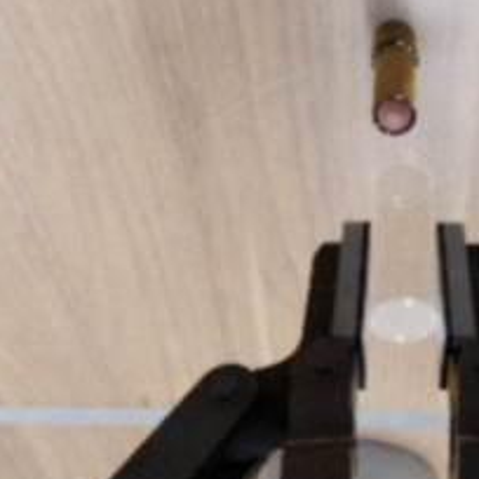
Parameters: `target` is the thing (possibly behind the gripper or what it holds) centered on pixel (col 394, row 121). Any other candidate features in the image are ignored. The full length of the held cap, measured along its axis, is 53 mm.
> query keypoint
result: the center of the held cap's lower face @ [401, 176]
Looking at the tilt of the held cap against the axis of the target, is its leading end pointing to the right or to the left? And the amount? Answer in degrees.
left, 0.1 deg
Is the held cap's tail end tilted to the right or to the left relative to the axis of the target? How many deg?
right, 0.1 deg
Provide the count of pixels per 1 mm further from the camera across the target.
2.7
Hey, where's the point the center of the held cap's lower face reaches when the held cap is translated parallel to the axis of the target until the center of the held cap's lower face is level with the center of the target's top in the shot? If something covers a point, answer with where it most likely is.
[401, 120]
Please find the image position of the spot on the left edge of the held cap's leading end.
[371, 176]
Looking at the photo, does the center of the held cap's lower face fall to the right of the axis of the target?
yes
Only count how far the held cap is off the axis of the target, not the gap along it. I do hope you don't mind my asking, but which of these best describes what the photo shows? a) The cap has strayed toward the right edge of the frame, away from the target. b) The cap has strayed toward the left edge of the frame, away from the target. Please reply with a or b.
a
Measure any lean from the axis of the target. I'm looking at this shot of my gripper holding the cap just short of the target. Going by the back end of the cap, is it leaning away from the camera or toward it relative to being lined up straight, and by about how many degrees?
Away from the camera, 5.9°
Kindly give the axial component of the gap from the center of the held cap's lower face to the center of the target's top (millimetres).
31.3 mm
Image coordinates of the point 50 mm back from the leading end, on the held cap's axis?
[403, 314]
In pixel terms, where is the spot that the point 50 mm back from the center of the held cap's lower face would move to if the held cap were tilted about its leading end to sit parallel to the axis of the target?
[403, 300]
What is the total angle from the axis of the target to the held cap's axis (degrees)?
5.9 deg
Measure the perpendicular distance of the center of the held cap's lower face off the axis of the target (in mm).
2.4 mm
